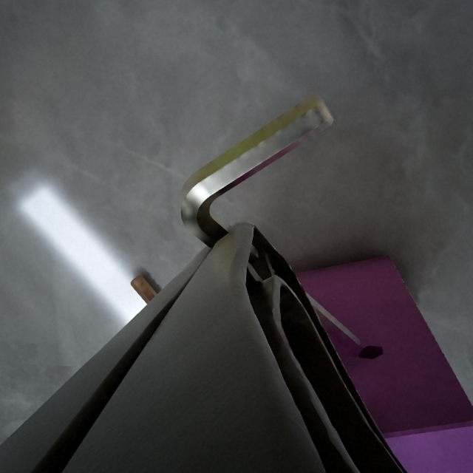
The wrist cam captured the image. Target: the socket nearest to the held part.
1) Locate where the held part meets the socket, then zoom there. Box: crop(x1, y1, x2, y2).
crop(240, 230, 440, 430)
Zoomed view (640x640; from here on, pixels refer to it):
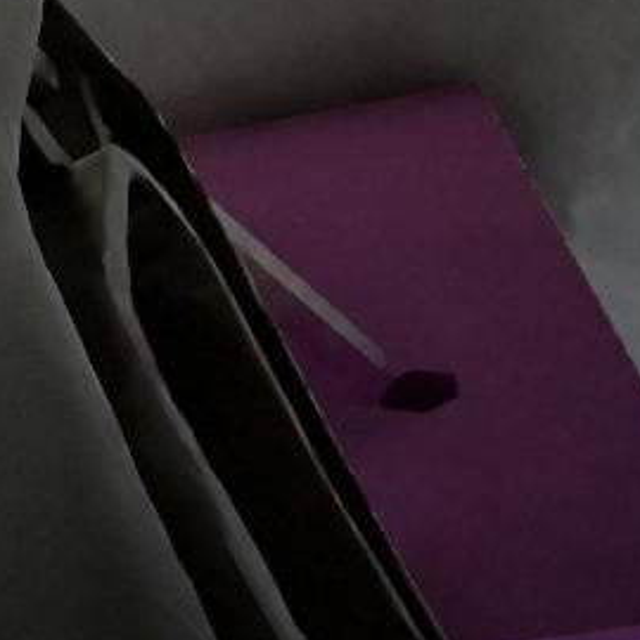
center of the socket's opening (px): (418, 391)
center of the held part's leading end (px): (364, 380)
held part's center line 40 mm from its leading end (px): (58, 113)
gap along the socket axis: 3.8 mm
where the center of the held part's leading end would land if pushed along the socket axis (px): (374, 430)
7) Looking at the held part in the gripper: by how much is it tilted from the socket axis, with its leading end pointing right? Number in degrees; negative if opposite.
17
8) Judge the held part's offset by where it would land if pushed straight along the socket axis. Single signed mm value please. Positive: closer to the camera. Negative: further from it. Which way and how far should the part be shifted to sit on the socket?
-4.3
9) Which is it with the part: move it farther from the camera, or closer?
Move it farther from the camera, 4.3 mm.
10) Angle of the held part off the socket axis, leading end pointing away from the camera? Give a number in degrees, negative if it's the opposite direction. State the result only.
37
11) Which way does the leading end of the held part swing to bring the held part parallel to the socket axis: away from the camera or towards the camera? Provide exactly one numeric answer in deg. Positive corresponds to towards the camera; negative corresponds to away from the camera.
37
